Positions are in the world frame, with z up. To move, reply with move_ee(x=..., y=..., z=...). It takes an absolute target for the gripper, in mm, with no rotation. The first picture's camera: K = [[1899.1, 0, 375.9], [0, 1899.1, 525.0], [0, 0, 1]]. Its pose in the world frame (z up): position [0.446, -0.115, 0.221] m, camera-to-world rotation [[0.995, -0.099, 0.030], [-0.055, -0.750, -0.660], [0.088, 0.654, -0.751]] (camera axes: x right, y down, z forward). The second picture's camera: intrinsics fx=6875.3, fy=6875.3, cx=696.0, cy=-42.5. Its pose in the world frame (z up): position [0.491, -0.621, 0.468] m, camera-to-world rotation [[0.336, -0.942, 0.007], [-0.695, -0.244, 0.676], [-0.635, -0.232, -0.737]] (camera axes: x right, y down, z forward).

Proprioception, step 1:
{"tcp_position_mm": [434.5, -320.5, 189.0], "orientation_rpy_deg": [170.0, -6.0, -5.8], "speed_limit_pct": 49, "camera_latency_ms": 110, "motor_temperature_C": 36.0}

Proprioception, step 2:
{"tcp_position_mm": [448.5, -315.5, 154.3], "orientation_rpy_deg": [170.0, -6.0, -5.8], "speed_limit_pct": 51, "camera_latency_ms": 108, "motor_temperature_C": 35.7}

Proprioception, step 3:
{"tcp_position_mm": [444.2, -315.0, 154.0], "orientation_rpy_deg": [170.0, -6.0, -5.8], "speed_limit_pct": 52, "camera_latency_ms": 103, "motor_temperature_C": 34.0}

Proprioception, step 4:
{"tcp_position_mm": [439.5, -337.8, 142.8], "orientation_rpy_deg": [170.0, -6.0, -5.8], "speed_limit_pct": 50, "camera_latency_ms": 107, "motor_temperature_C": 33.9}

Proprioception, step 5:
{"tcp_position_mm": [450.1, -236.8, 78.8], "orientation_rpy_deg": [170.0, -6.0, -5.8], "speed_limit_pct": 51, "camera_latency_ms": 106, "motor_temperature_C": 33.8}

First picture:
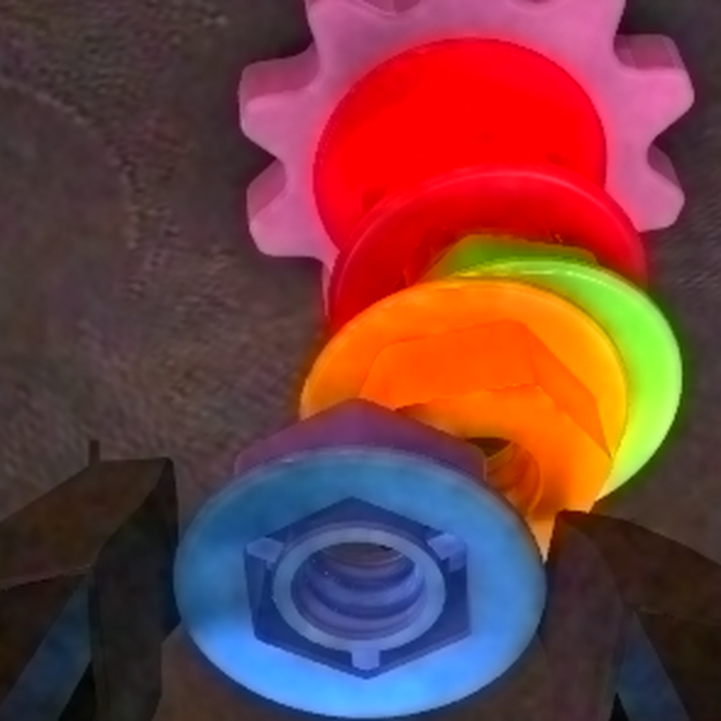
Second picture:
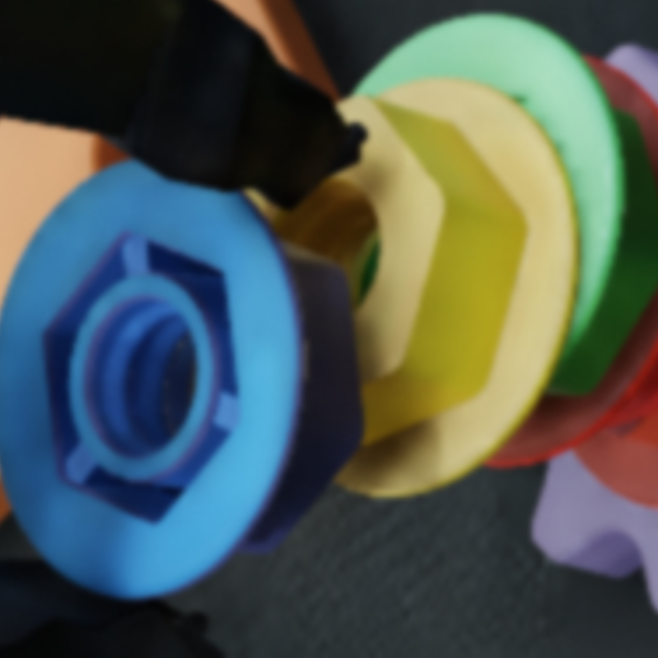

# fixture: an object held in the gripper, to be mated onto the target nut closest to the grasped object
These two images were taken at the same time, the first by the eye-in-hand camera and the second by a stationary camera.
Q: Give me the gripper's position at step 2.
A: [448.5, -315.5, 154.3]
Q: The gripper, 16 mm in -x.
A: move_ee(x=434.1, y=-236.8, z=78.8)
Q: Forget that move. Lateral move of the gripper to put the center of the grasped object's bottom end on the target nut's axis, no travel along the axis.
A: move_ee(x=461.6, y=-237.6, z=78.8)
